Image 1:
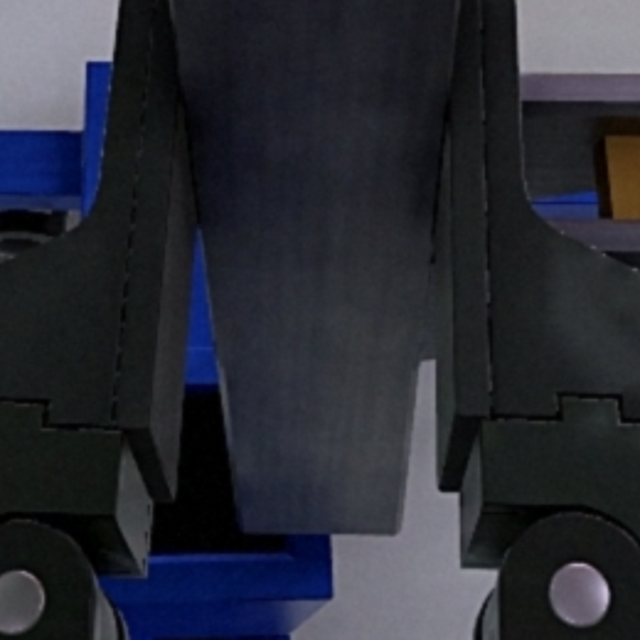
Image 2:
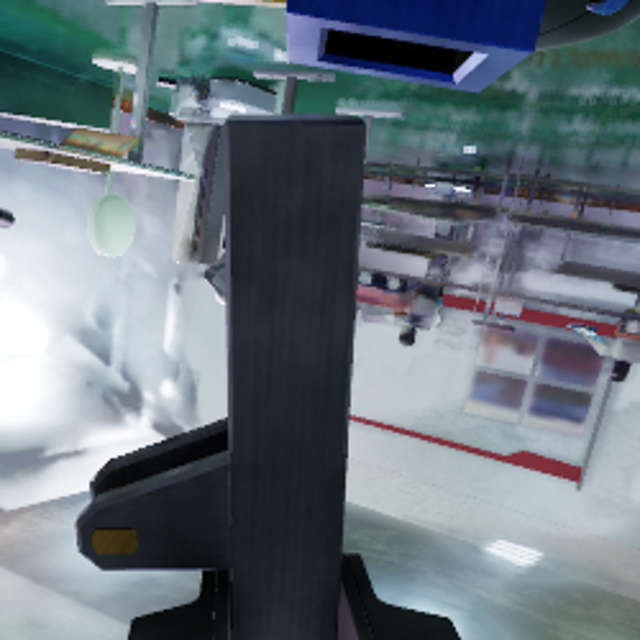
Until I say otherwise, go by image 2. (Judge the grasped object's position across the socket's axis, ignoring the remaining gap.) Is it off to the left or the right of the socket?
left
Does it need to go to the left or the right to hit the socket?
right
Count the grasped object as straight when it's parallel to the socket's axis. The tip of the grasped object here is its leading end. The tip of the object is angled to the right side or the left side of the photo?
It is angled to the left side.
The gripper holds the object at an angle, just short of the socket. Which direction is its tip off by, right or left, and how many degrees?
Left, 8 degrees
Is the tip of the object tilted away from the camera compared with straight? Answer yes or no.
no
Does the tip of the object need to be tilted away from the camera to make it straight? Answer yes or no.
yes
